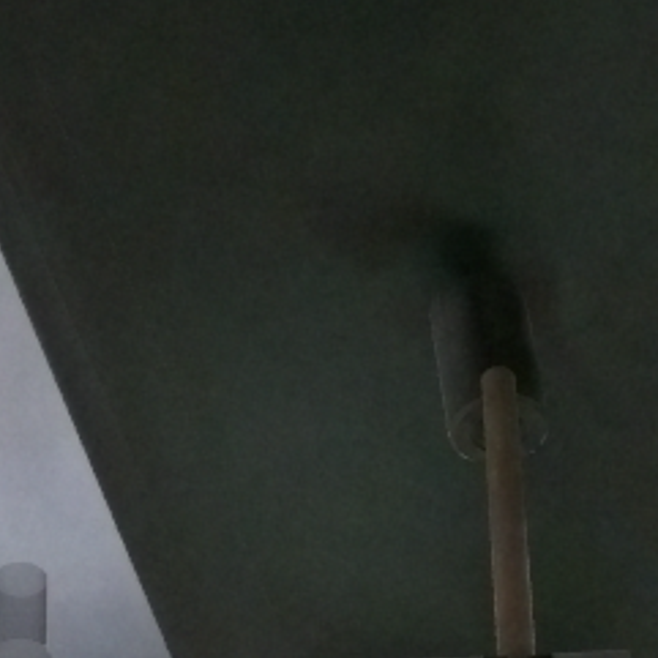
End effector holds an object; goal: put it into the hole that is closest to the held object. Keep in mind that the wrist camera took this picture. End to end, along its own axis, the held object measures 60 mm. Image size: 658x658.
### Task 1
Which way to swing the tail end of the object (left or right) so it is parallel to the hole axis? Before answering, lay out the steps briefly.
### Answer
Leading end at (498, 376)
20 mm back along its center line: (511, 573)
If it were straight, that would be at (535, 582)
The difference has a component of 22.3 px left
At about 14.55 px/mm, that's 22.3 / 14.55 = 1.5 mm
Its tail end leans asin(1.5 / 20) = 4° that way, so its leading end points right
Final answer: right

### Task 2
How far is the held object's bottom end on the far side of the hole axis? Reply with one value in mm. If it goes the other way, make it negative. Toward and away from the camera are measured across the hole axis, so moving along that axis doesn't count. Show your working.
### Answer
Leading end at (498, 376), hole at (499, 432)
Gap along the axis ≈ 2.8 mm
Pushed straight in, it lands at (493, 350)
Its miss has a component of 82.1 px to the near side
Scale that way ≈ 9.06 px/mm
Offset = 82.1 / 9.06 = 9.1 mm
Final answer: -9.1

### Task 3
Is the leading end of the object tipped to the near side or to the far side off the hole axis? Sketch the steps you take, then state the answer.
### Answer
If it were straight, the object would be seen about 46° from end-on
It's seen about 42° from end-on
Its tail end leans 46 - 42 = 4° to the near side, so its leading end points to the far side
Final answer: far side

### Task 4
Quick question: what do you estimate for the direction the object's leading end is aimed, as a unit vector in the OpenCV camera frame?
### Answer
[-0.04, -0.73, 0.68]

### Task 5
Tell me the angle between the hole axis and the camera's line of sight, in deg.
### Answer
47
